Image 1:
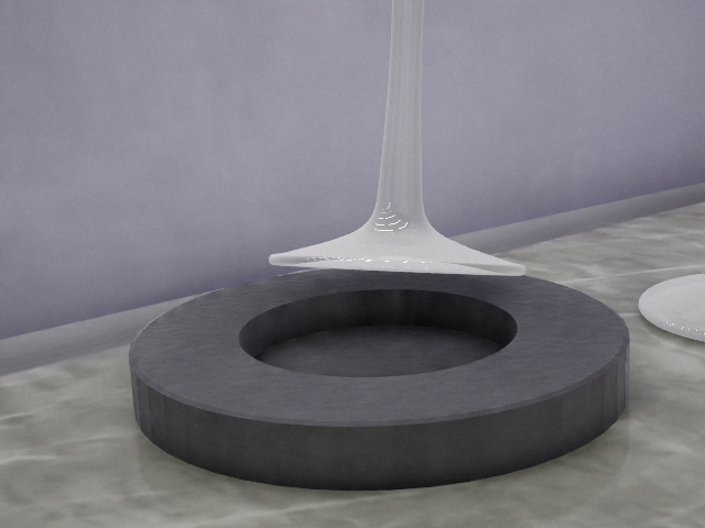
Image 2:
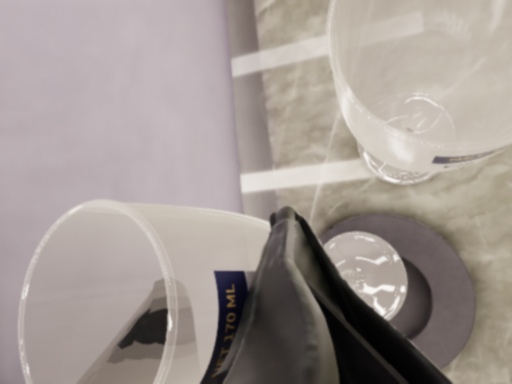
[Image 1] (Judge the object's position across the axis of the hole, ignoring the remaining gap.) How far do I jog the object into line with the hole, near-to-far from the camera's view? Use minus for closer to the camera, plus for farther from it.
-21.3 mm

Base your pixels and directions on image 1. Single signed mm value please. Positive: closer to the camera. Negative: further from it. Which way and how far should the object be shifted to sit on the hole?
21.3

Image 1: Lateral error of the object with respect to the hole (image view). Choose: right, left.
Right

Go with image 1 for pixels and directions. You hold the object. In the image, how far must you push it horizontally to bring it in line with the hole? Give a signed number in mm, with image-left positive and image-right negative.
+5.4 mm

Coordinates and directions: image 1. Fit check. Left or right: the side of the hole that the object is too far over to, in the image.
Right

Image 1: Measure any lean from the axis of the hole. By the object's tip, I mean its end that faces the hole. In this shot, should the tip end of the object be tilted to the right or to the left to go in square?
It should be tilted to the right.

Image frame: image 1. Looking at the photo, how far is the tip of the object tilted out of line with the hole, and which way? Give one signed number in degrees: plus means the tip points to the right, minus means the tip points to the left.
-4.9°

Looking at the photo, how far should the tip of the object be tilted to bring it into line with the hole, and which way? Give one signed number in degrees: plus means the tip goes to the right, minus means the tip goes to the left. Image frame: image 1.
4.9°

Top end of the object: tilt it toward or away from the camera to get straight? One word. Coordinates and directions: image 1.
toward

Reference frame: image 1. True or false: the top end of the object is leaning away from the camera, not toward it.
True
